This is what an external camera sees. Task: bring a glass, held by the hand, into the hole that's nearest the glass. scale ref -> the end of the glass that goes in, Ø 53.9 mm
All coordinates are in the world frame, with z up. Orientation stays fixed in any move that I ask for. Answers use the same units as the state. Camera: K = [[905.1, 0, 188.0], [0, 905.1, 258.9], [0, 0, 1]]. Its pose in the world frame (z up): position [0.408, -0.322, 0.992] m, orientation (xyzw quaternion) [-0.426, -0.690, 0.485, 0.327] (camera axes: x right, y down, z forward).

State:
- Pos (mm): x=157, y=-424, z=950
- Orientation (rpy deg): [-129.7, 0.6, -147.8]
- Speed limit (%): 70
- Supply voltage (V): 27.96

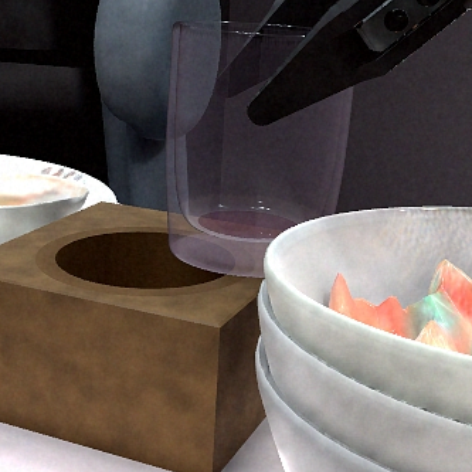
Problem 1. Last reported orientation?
[-129.7, 0.6, -147.8]

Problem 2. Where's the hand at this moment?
x=157, y=-424, z=950
